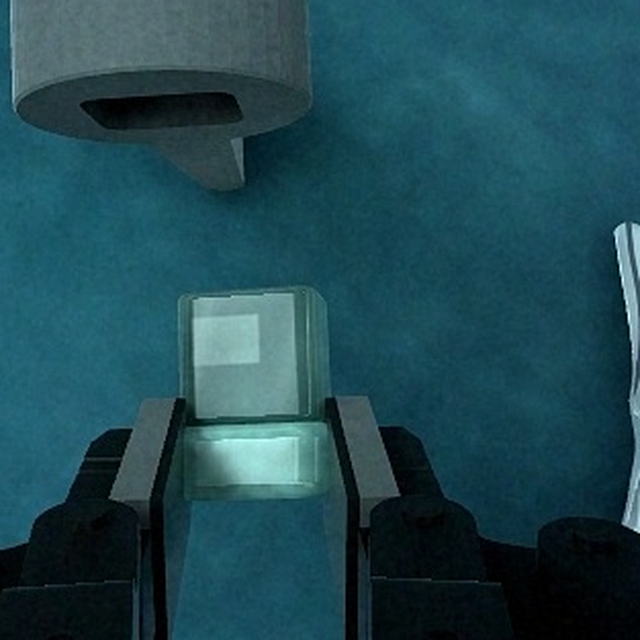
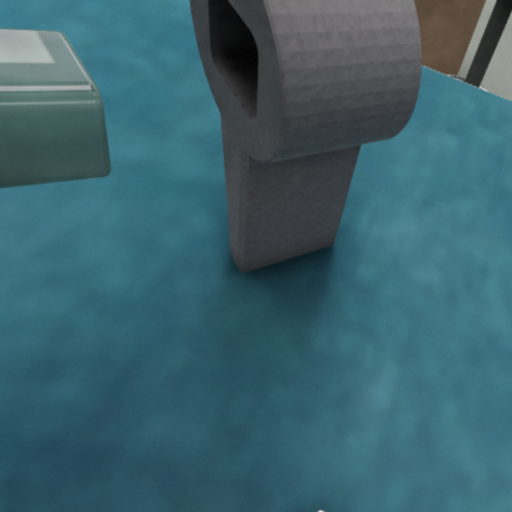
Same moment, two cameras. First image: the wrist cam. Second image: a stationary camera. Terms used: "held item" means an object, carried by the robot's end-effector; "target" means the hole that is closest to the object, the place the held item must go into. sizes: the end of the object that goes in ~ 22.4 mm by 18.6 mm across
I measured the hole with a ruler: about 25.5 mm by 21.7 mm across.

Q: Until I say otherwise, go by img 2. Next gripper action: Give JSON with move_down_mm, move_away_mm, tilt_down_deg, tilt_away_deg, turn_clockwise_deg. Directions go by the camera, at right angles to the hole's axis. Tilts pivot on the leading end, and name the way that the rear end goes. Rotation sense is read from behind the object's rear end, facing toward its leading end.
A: {"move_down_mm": -7.5, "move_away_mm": 11.9, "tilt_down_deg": 5, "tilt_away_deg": 3, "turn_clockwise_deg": 5}
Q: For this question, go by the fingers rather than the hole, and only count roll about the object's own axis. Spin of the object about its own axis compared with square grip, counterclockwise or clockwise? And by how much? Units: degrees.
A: 11° counterclockwise
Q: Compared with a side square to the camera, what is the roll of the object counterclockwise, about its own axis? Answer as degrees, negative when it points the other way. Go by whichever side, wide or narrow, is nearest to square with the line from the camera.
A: -32
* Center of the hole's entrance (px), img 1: [165, 112]
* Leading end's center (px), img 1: [254, 296]
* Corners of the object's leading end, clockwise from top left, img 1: [173, 292], [314, 283], [328, 301], [202, 309]
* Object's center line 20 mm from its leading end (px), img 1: [258, 420]
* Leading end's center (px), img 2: [88, 105]
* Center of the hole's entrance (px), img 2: [232, 52]
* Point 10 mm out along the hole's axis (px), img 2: [185, 55]
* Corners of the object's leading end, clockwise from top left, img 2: [60, 23], [103, 92], [115, 184], [76, 115]
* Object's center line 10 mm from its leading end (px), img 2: [18, 107]
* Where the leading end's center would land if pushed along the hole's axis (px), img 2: [260, 87]
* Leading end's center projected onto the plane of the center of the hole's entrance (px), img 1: [246, 105]
